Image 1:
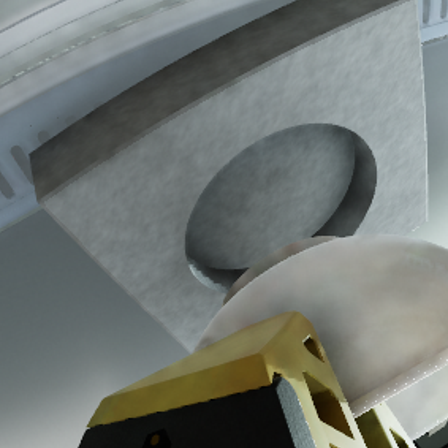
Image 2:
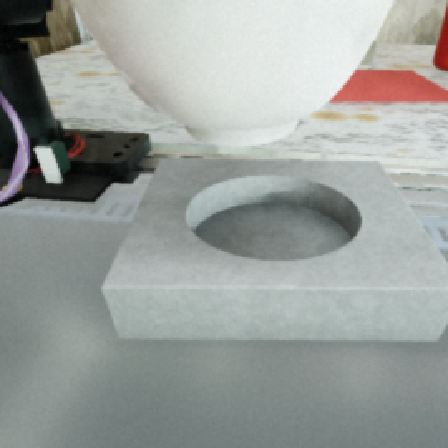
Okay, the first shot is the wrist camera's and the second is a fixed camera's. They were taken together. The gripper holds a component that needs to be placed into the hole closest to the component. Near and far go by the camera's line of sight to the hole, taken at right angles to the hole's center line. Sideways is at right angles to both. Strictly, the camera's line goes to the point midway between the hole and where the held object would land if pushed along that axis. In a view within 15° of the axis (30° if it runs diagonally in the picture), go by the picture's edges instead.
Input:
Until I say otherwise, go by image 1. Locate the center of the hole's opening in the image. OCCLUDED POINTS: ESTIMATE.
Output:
[287, 218]
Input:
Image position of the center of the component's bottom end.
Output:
[289, 287]
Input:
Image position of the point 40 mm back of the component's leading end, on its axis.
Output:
[349, 390]
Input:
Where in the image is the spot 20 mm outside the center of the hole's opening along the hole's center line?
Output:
[313, 252]
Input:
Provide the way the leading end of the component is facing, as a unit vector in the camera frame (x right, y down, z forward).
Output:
[-0.42, -0.76, 0.49]
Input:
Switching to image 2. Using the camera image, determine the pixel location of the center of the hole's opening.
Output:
[273, 210]
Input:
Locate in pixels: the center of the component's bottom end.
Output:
[241, 123]
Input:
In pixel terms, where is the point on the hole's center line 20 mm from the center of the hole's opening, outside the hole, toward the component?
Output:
[275, 169]
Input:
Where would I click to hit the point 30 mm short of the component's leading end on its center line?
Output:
[237, 38]
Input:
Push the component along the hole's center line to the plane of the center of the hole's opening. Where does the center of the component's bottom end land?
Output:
[241, 199]
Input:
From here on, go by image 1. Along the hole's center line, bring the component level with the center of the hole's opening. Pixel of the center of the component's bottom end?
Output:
[244, 220]
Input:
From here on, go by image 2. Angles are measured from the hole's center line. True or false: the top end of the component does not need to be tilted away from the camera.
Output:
False
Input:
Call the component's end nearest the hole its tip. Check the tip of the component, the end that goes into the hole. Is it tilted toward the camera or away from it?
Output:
Away from it
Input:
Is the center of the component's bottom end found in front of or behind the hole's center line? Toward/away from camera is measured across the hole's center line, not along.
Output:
behind
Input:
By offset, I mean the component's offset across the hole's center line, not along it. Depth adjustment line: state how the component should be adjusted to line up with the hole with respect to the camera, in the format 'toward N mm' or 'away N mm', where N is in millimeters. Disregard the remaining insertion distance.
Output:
toward 11.6 mm
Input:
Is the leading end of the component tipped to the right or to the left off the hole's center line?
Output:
right
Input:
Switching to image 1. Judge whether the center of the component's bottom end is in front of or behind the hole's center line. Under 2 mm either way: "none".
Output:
in front
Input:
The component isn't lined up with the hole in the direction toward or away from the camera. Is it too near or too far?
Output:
Too near
